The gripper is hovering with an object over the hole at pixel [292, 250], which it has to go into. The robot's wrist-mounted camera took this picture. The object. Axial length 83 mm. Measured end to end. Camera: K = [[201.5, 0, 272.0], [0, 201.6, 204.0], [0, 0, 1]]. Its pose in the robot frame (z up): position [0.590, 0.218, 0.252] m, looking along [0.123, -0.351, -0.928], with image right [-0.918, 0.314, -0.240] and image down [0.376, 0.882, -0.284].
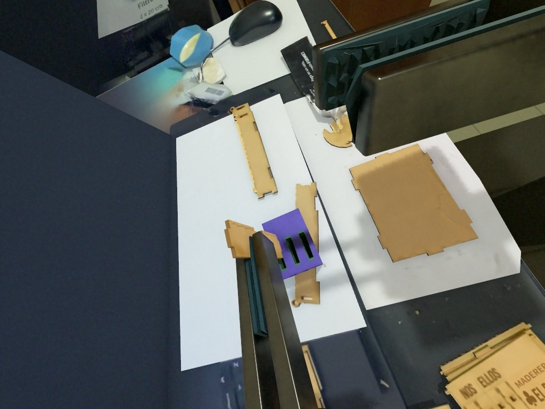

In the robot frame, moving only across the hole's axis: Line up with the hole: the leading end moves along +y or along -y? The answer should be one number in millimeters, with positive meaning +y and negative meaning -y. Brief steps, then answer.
Move right ≈ 11.9 mm, along [-0.95, 0.32, 0.00]
Move down in the image ≈ 3.2 mm, along [0.32, 0.95, 0.00]
y: 11.9 × 0.32 + 3.2 × 0.95 = 6.8 mm
So: 6.8
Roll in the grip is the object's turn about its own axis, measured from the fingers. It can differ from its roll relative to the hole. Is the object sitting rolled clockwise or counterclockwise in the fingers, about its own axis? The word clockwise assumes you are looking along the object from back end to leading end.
Clockwise
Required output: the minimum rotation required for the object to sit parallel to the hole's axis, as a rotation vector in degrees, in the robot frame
[-1, -7, 0]
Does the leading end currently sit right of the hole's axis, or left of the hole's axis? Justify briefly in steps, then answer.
Leading end at (279, 246), hole at (292, 250)
Gap along the axis ≈ 3.2 mm
Pushed straight in, it lands at (279, 247)
Its miss has a component of 13.0 px left
Scale that way ≈ 1.09 px/mm
Offset = 13.0 / 1.09 = 11.9 mm
So: Left
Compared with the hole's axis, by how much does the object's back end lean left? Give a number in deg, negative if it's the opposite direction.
7
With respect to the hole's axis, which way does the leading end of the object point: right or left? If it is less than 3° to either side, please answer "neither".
Right
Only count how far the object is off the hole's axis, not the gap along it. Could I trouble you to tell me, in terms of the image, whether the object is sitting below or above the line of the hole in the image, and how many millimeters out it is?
Above, 3.2 mm
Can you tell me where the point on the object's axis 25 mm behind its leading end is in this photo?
(268, 244)
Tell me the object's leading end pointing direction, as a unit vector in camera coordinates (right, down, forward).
[0.35, 0.24, 0.90]
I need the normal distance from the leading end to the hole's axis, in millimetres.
12.3
